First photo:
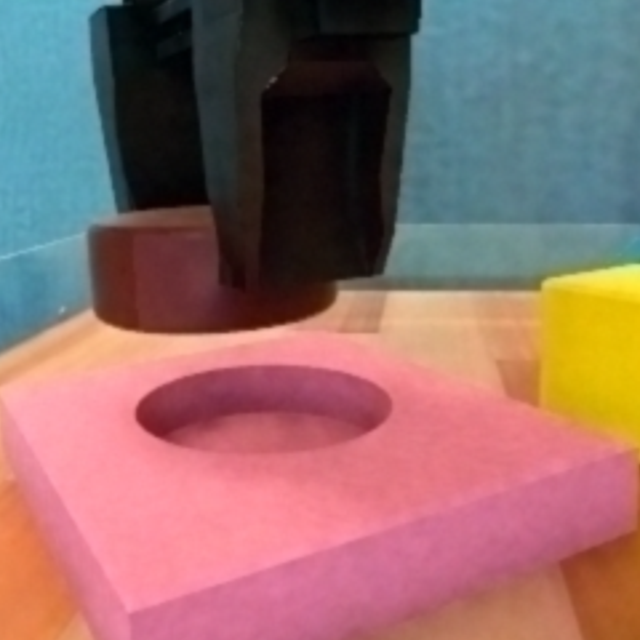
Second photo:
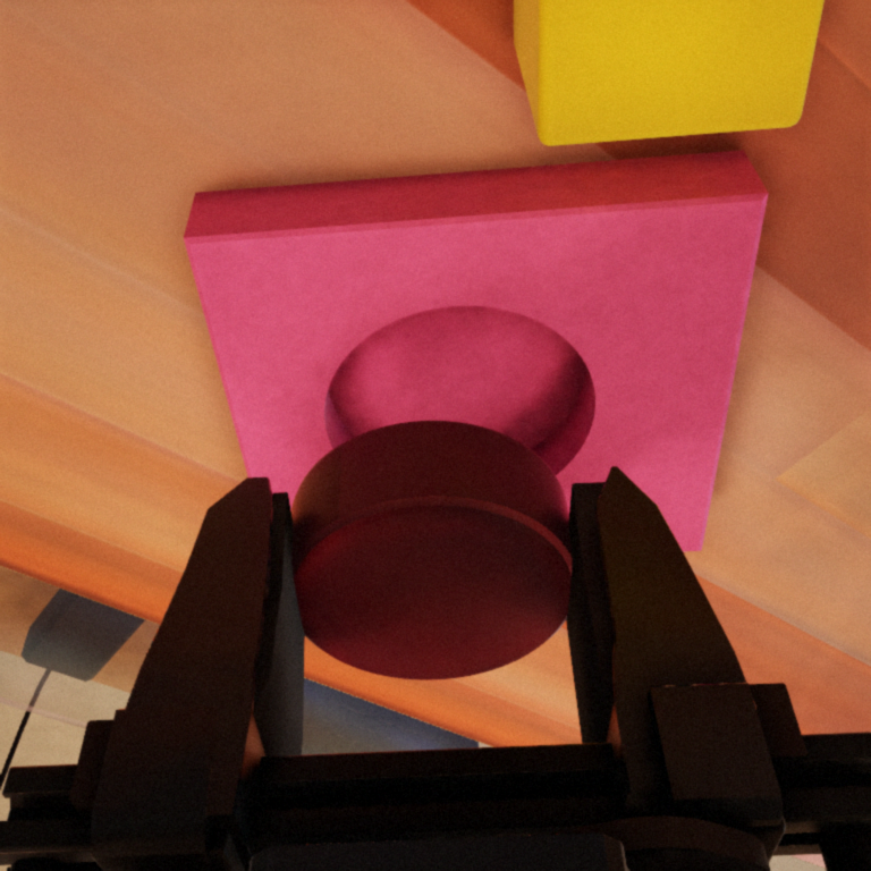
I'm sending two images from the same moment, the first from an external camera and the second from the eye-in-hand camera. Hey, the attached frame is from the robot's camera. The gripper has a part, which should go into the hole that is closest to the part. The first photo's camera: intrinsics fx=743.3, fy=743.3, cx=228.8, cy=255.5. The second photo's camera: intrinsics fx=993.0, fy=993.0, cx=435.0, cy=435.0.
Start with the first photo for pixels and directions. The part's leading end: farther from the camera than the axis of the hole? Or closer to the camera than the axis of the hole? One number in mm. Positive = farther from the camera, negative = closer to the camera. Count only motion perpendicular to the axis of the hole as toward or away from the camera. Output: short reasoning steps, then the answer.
The first photo: leading end at (215, 308), hole at (262, 402)
The second photo: leading end at (429, 515), hole at (460, 416)
Let g be the gap along the axis, d the offset away from the first photo's camera, and s the offset to the right in the first photo
s ≈ -7.4 mm
In the first photo it looks 16.3 mm out along the axis: 0.94 g + 0.34 d + 0.01 s = 16.3
In the second photo it looks -6.2 mm across the axis (right is positive): -0.89 d + 0.46 s = -6.2
Solving: g = 16.3 mm, d = 3.1 mm
Final answer: 3.1
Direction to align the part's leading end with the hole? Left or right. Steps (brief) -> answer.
Leading end at (215, 308), hole at (262, 402)
Gap along the axis ≈ 16.3 mm
Pushed straight in, it lands at (220, 398)
Its miss has a component of 42.1 px left
Scale that way ≈ 5.7 px/mm
Offset = 42.1 / 5.7 = 7.4 mm
Final answer: Right
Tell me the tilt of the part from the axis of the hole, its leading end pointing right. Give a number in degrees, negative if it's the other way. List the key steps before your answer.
Leading end at (215, 308)
10 mm back along its center line: (212, 251)
If it were straight, that would be at (213, 251)
The difference has a component of 0.5 px left
At about 5.8 px/mm, that's 0.5 / 5.8 = 0.1 mm
Its tail end leans asin(0.1 / 10) = 1° that way, so its leading end points right
Final answer: 1
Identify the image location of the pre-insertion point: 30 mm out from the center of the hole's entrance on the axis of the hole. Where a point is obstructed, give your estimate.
(255, 230)
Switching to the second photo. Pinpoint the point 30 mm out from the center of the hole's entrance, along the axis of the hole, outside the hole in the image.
(473, 559)
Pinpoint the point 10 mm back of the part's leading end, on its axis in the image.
(431, 566)
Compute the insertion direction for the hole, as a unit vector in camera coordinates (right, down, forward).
[-0.04, -0.68, 0.73]
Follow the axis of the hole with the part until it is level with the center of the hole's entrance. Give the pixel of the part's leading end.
(425, 443)
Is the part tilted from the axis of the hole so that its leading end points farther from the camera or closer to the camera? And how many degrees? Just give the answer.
0°
